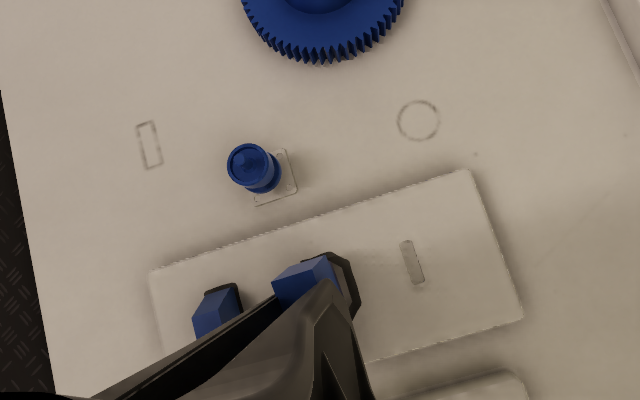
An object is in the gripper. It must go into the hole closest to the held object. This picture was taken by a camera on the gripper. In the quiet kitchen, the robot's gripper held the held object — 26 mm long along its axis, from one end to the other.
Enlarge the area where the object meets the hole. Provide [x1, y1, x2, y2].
[260, 240, 380, 360]
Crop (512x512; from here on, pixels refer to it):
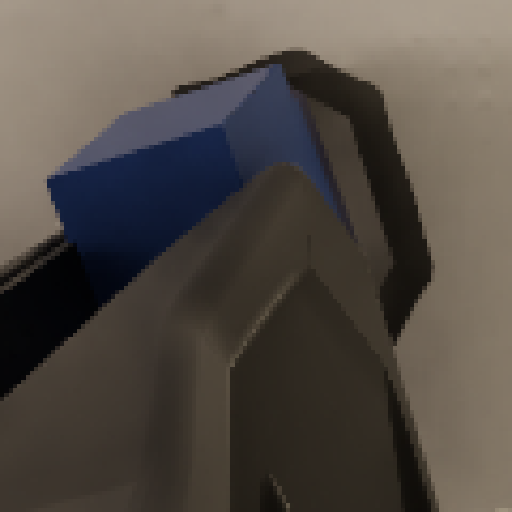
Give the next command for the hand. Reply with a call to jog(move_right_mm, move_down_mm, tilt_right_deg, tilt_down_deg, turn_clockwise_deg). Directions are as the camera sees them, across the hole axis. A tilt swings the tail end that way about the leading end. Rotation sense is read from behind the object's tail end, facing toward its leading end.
jog(1.3, 1.8, 5, -13, 0)
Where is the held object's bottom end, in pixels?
(284, 187)
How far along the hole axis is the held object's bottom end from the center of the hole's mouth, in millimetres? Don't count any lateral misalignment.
Hard to tell when looking along the axis: probably 0 to 14 mm. A look from the side would settle it.
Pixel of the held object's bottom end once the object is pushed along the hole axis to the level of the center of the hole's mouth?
(292, 184)
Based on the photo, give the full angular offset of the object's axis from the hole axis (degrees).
14
